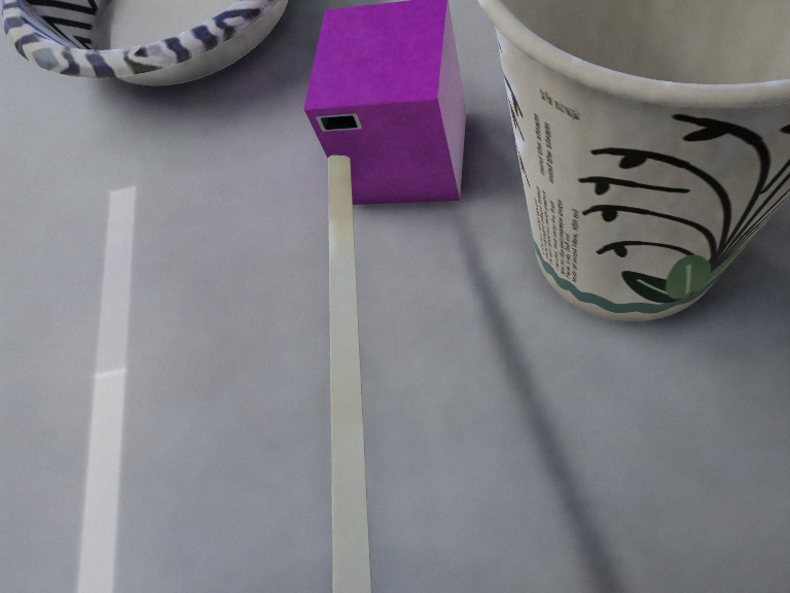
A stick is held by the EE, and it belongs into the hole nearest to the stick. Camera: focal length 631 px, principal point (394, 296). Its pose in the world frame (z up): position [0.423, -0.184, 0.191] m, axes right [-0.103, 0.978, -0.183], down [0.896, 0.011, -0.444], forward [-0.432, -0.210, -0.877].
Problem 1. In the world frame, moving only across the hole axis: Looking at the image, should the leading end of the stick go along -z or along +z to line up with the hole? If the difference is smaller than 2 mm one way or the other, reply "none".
none
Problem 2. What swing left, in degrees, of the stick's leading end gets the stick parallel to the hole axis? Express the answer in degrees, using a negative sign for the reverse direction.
-7
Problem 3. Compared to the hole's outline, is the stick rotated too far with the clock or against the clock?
with
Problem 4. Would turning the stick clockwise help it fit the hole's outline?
No.
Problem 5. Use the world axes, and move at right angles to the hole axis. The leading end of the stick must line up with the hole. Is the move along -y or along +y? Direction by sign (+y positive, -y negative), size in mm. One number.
-1
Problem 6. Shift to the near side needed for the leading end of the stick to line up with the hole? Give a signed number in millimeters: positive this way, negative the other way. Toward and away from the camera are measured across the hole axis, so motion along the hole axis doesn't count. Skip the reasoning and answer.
1
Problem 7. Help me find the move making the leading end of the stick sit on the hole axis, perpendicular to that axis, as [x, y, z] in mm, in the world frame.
[0.0, -1.5, 1.3]
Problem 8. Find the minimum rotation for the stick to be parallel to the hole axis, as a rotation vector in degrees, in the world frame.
[0, 14, -13]
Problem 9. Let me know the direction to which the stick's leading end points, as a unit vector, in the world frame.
[-0.95, -0.22, -0.23]
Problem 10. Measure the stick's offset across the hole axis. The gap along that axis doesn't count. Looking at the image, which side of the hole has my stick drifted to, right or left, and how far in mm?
Right, 2 mm
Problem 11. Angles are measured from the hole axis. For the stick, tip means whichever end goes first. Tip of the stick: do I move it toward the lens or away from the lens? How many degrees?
Toward the lens, 18°
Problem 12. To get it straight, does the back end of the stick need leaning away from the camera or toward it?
Away from the camera
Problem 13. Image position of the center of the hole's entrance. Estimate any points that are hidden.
(339, 122)
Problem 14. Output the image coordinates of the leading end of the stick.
(339, 156)
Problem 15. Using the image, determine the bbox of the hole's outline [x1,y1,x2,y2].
[319, 115, 358, 129]
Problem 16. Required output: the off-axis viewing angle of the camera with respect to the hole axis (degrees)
50
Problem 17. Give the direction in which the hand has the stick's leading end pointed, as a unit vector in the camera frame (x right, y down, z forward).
[-0.08, -0.75, 0.66]
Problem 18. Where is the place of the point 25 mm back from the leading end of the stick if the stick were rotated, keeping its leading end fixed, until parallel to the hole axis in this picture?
(326, 226)
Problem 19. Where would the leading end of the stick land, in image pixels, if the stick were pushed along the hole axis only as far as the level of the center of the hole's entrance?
(344, 125)
